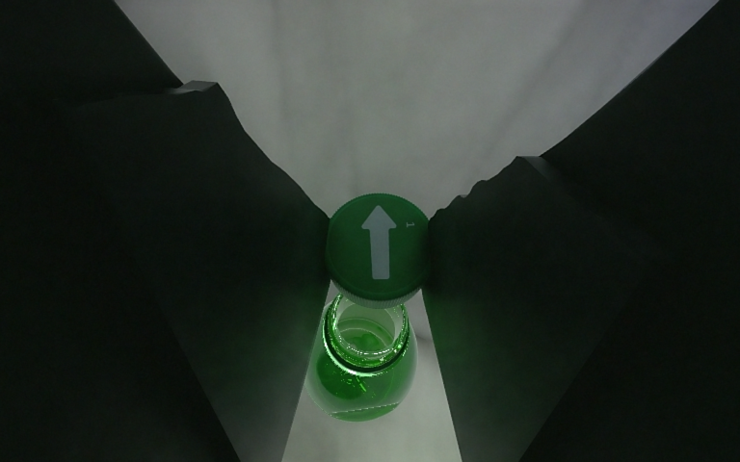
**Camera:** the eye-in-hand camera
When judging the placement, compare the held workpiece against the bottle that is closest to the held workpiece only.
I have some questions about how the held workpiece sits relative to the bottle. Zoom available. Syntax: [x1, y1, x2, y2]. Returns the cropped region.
[260, 190, 510, 440]
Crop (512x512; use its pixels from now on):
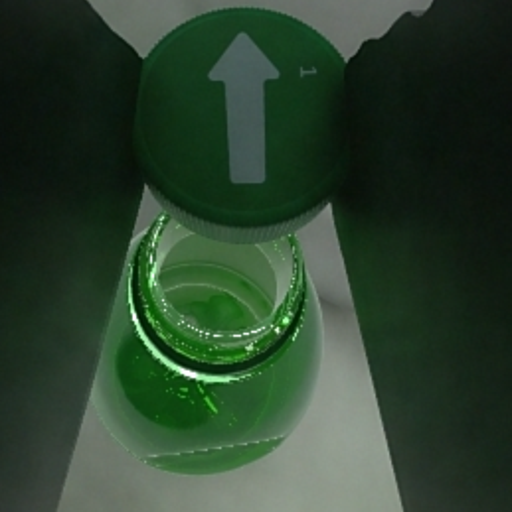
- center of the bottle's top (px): (224,258)
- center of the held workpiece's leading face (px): (242,137)
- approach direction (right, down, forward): [-0.08, 0.52, 0.85]
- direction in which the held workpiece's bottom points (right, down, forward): [0.00, 0.39, 0.92]
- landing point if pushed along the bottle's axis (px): (230,188)
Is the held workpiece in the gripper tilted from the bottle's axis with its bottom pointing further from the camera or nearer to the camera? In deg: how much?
10 deg further
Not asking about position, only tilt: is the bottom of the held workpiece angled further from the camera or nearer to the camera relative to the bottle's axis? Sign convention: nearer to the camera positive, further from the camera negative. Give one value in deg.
-10
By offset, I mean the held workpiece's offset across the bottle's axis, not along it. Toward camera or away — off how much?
11.8 mm away from the camera.
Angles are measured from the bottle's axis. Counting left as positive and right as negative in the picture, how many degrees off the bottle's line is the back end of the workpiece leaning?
2°
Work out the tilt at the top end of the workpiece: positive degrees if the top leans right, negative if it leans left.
-2°
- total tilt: 10 deg
